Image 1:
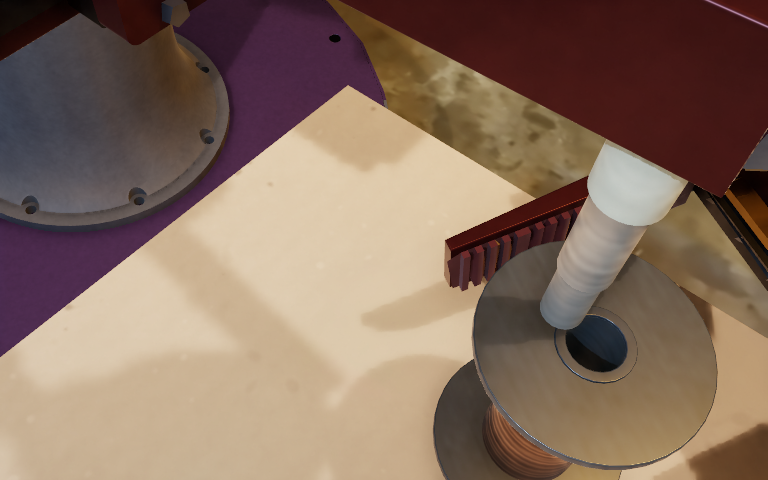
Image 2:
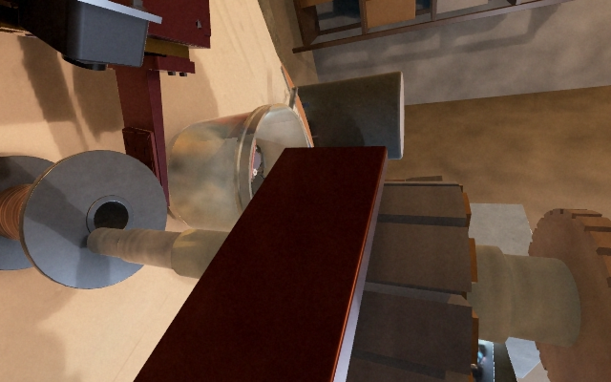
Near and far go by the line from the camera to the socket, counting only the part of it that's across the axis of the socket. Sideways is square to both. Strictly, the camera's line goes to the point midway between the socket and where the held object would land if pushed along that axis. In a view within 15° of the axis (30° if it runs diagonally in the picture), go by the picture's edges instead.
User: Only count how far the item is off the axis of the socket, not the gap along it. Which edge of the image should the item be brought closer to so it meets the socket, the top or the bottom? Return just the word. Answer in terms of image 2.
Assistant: top

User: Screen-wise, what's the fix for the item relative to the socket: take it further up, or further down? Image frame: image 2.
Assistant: Take it further up on the screen.

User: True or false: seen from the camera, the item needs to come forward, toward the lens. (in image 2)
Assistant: False

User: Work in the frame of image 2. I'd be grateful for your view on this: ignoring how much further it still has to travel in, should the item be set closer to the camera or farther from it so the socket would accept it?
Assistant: farther

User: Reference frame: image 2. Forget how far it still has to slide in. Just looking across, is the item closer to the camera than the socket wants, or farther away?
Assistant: closer
